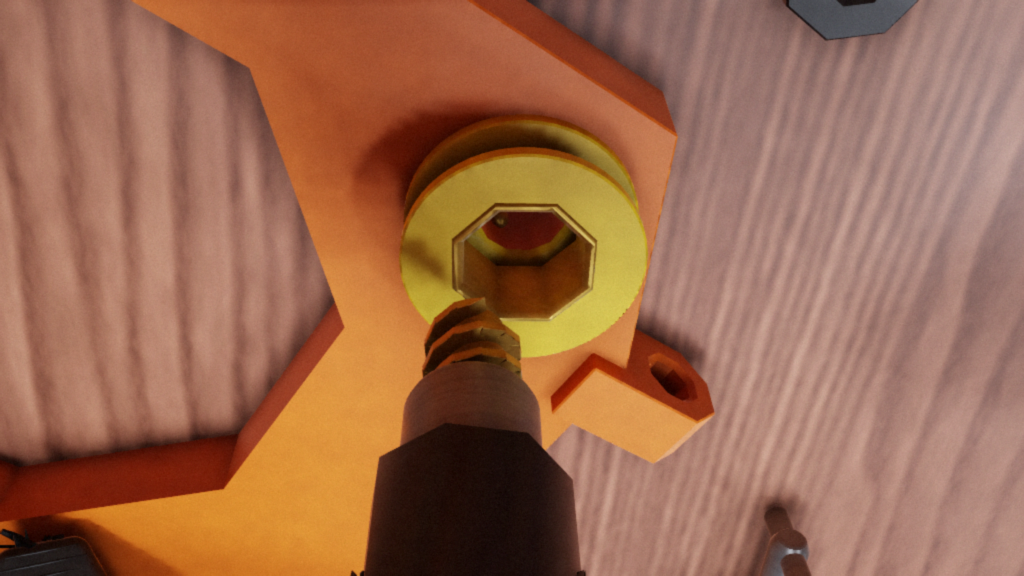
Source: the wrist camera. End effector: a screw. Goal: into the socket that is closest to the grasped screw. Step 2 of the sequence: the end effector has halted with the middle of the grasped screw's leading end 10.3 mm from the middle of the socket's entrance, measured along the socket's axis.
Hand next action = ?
Move the screw 6.9 mm right and 2.6 mm towards the camera. Then push it straight in.
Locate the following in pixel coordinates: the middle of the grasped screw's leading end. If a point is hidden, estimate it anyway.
[473, 330]
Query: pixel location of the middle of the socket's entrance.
[523, 266]
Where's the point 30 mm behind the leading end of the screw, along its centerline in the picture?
[470, 509]
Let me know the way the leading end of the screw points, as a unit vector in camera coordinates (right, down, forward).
[-0.02, -0.60, 0.80]
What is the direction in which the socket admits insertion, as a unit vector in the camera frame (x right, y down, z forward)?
[-0.03, -0.59, 0.80]
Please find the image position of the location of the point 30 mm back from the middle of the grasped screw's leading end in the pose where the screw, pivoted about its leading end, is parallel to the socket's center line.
[472, 509]
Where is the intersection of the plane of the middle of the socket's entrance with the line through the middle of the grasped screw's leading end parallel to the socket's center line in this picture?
[473, 283]
